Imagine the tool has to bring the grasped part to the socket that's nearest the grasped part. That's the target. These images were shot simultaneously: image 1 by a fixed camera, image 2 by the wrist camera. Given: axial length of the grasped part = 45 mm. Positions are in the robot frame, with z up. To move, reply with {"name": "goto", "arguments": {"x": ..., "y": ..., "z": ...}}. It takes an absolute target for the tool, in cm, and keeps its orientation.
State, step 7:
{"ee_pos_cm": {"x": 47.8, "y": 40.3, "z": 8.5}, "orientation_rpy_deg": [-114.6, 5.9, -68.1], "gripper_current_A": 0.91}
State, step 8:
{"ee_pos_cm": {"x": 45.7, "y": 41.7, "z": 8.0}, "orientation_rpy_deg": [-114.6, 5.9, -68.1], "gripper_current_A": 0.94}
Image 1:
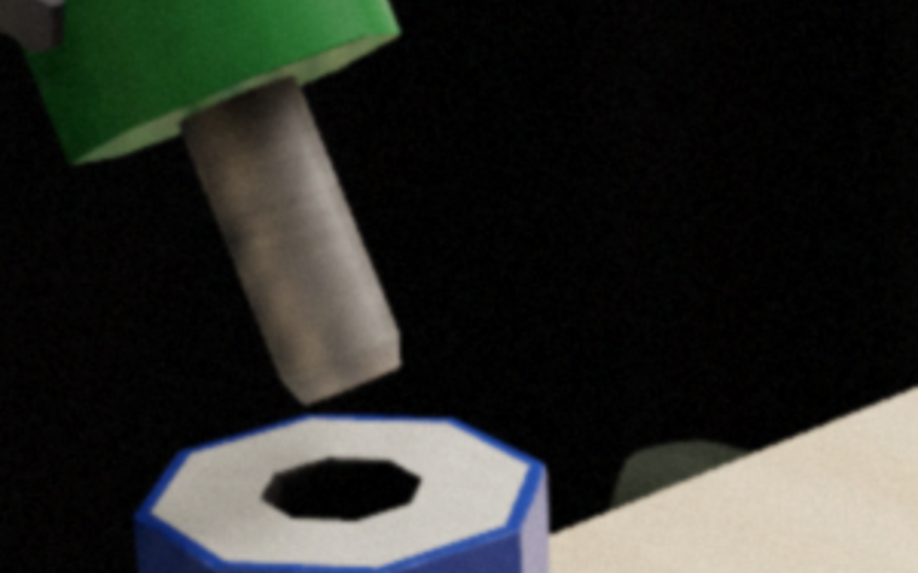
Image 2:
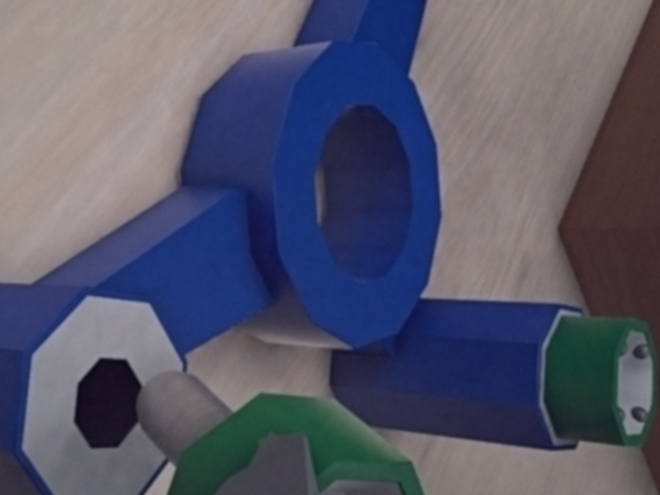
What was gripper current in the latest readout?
0.94 A
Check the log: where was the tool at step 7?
{"x": 47.8, "y": 40.3, "z": 8.5}
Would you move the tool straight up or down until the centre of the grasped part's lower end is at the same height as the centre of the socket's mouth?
{"name": "goto", "arguments": {"x": 45.7, "y": 41.7, "z": 6.9}}
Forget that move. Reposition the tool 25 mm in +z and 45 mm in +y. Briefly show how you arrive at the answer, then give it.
Now at {"x": 45.7, "y": 41.7, "z": 8.0}
Move by {"x": 0.0, "y": 4.5, "z": 2.5}
x: 45.7 + 0.0 = 45.7
y: 41.7 + 4.5 = 46.2
z: 8.0 + 2.5 = 10.5
Answer: {"name": "goto", "arguments": {"x": 45.7, "y": 46.2, "z": 10.5}}
